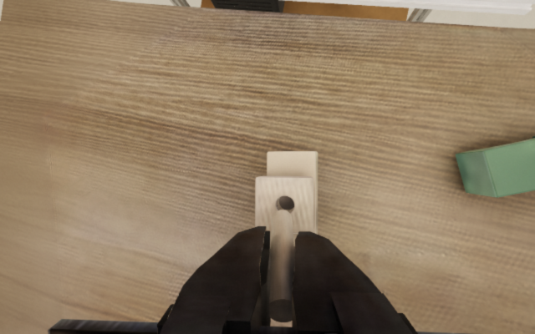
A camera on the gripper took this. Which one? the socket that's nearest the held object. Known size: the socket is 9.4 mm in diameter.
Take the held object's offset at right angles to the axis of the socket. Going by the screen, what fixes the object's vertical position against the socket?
Bring it higher
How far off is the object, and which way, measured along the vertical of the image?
4.4 mm toward the bottom
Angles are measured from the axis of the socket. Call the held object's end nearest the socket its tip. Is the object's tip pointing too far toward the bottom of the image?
No
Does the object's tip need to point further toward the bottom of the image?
Yes
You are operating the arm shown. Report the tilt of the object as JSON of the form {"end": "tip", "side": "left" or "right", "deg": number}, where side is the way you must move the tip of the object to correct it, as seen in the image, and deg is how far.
{"end": "tip", "side": "right", "deg": 6.3}
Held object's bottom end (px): (282,217)
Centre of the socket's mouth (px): (284,205)
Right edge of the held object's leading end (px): (291,217)
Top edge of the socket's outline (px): (284,195)
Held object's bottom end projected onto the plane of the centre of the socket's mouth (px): (284,213)
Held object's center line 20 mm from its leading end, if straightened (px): (276,228)
